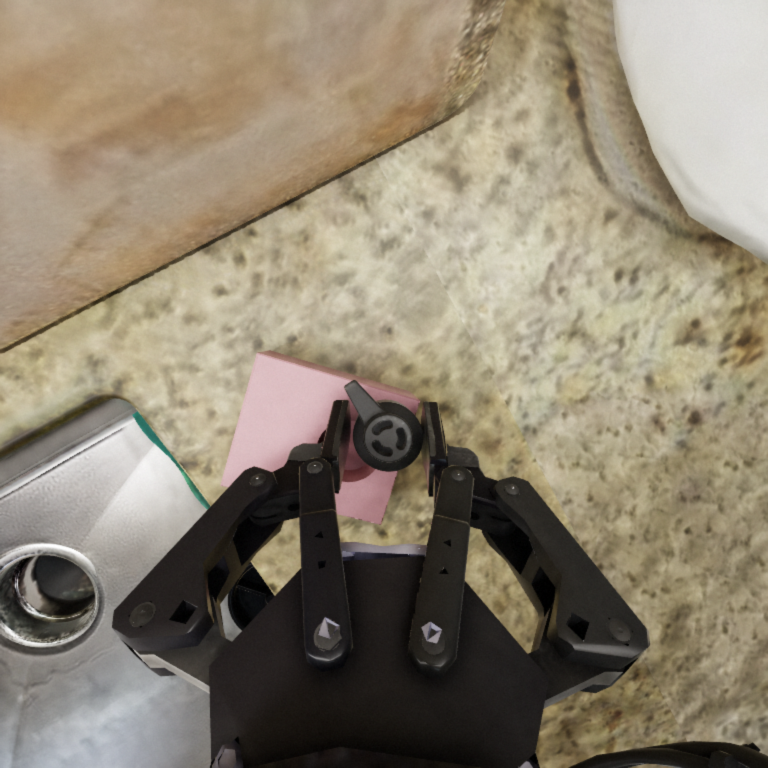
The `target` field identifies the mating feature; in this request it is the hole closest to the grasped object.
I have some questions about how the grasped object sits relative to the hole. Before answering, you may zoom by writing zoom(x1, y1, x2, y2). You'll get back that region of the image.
zoom(240, 330, 460, 550)
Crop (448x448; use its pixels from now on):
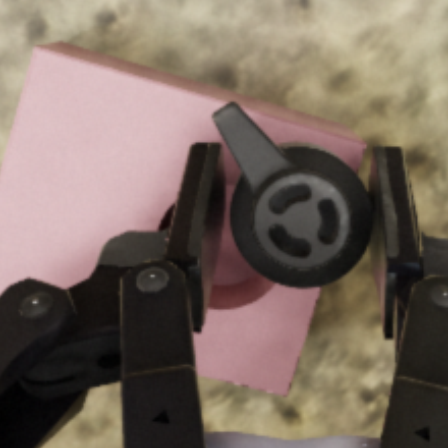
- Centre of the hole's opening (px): (222, 246)
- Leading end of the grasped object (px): (298, 204)
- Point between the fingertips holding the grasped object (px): (297, 177)
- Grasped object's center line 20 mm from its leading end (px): (302, 213)
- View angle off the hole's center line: 16.2°
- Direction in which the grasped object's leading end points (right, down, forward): [-0.04, 0.02, 1.00]
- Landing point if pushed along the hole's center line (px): (296, 201)
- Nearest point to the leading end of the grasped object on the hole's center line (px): (222, 250)
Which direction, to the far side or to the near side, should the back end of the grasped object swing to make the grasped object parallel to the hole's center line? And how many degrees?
8.3° to the far side
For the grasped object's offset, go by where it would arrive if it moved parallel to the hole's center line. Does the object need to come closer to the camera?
No.
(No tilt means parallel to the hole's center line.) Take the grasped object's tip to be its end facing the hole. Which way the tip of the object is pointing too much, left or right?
It points too much to the right.
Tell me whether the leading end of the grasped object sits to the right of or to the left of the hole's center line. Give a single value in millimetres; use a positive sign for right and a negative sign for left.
+20
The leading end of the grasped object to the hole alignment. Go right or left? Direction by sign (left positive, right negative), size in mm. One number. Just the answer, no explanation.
+20
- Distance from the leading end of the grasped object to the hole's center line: 21 mm
